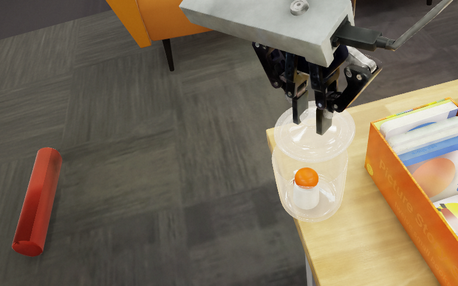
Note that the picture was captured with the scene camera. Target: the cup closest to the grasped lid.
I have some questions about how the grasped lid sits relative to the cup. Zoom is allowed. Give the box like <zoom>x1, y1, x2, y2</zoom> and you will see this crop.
<zoom>220, 120, 380, 280</zoom>
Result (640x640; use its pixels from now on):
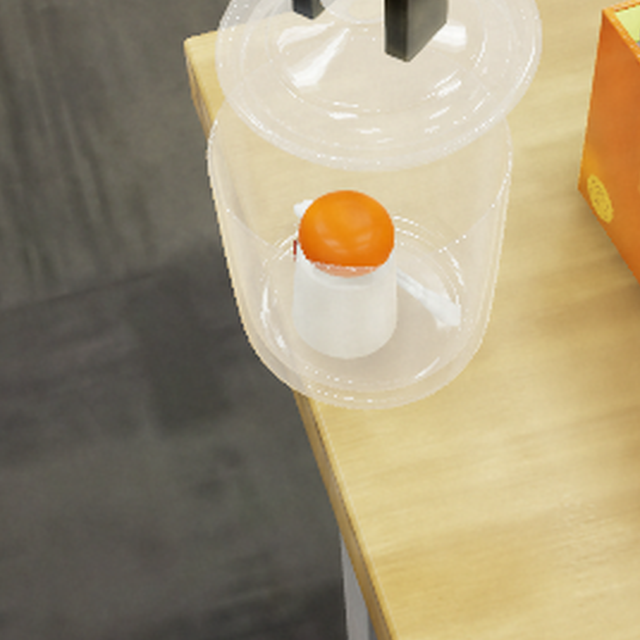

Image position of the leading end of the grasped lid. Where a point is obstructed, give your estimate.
[376, 60]

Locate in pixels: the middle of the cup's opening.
[356, 146]

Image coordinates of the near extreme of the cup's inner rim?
[359, 267]

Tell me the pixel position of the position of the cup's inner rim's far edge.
[354, 38]

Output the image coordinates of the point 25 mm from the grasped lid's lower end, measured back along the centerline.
[369, 4]

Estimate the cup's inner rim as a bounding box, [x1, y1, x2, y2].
[212, 39, 507, 265]

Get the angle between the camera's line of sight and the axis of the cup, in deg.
38°

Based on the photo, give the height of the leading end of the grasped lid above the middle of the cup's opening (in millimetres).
15.8 mm

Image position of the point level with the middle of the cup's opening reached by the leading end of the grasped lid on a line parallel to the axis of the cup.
[377, 94]

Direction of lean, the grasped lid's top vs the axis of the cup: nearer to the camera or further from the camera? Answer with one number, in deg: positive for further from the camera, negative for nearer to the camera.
-1

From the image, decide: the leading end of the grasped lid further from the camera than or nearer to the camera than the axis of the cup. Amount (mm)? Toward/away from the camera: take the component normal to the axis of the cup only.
Further, 19.8 mm

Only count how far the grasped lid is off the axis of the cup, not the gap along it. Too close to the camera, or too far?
Too far.

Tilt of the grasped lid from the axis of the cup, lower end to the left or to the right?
Right

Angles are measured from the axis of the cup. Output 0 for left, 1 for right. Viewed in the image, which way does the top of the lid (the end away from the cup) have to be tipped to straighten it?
1

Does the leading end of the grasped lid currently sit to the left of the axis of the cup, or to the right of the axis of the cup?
Right

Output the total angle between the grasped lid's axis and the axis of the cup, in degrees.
4°
